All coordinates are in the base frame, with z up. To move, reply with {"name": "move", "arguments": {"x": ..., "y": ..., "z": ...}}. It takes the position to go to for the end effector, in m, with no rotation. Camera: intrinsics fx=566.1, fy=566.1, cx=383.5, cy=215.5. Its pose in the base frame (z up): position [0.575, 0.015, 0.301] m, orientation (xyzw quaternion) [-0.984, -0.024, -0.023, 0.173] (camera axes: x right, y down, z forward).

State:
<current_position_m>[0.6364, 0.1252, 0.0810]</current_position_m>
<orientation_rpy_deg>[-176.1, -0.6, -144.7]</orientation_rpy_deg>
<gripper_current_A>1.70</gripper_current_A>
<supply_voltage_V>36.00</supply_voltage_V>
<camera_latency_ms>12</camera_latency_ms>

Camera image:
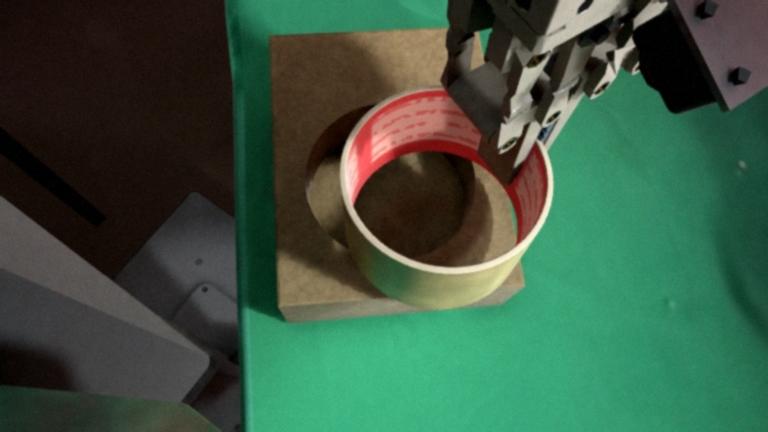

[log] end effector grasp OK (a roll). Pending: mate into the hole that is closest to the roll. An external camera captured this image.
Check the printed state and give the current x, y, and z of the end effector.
[0.6364, 0.1252, 0.0810]
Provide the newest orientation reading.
[-176.1, -0.6, -144.7]
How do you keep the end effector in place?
{"name": "move", "arguments": {"x": 0.6364, "y": 0.1252, "z": 0.0810}}
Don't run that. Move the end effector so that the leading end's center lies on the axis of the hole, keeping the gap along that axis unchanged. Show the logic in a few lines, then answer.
Now at [0.6364, 0.1252, 0.0810]
Move by [-0.0199, 0.0263, 0.0000]
x: 0.6364 - 0.0199 = 0.6165
y: 0.1252 + 0.0263 = 0.1515
z: 0.0810 + 0.0000 = 0.0810
Final answer: {"name": "move", "arguments": {"x": 0.6165, "y": 0.1515, "z": 0.0810}}
